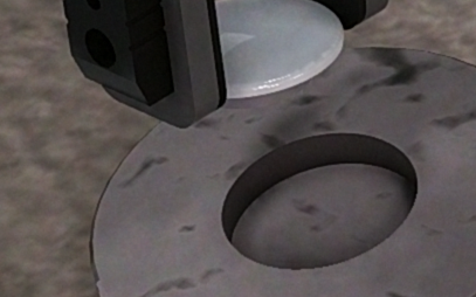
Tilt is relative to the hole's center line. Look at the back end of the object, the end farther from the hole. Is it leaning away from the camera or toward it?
Away

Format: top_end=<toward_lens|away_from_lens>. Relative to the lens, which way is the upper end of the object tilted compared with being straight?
top_end=away_from_lens

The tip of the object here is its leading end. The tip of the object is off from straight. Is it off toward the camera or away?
toward

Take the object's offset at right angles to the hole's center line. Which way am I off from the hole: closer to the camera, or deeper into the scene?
Deeper into the scene.

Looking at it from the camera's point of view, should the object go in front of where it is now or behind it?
front

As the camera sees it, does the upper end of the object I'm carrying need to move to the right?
No

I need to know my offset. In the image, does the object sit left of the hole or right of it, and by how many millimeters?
Left of it, 4.6 mm
